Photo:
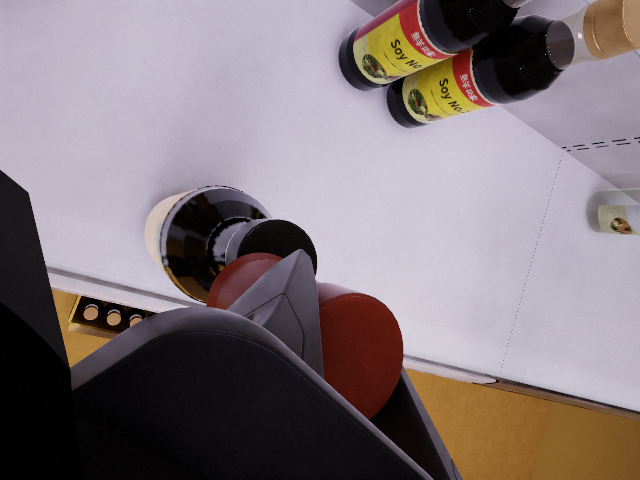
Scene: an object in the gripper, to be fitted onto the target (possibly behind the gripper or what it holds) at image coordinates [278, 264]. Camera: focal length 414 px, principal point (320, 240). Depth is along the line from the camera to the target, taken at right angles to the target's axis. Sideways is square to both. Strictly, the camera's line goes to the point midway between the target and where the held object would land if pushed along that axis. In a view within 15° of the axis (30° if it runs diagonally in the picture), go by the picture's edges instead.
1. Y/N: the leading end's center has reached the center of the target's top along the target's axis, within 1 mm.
No
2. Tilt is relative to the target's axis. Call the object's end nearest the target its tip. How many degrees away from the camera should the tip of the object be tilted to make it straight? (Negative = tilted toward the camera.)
4°
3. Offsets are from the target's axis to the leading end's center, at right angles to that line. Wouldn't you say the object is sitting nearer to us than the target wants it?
Yes
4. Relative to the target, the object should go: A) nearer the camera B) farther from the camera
B
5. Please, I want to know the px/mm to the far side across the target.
2.5
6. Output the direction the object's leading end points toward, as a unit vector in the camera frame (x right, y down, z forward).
[-0.50, -0.10, 0.86]
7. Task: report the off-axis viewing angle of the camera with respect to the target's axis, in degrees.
22
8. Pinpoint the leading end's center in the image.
(260, 307)
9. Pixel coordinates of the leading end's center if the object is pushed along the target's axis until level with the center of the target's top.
(252, 302)
